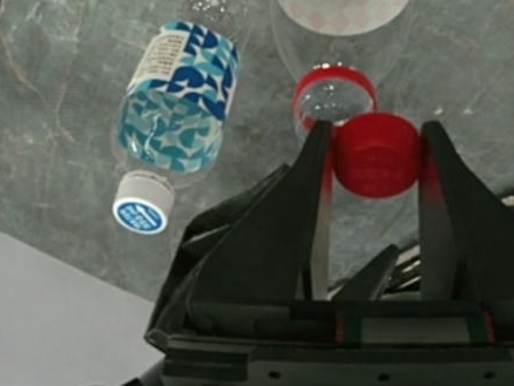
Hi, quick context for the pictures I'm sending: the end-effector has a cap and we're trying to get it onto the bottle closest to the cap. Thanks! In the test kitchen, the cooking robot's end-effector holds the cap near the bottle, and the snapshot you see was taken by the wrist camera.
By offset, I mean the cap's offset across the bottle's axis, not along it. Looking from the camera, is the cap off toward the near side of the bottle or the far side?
Far side
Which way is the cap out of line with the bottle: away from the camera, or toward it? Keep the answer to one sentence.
It is out of line away from the camera.
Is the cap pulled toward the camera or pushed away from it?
pushed
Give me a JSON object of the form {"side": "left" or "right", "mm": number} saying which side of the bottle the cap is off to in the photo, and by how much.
{"side": "right", "mm": 14.3}
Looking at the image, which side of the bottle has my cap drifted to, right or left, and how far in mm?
Right, 14.3 mm
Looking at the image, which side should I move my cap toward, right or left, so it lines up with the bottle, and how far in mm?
Left, 14.3 mm
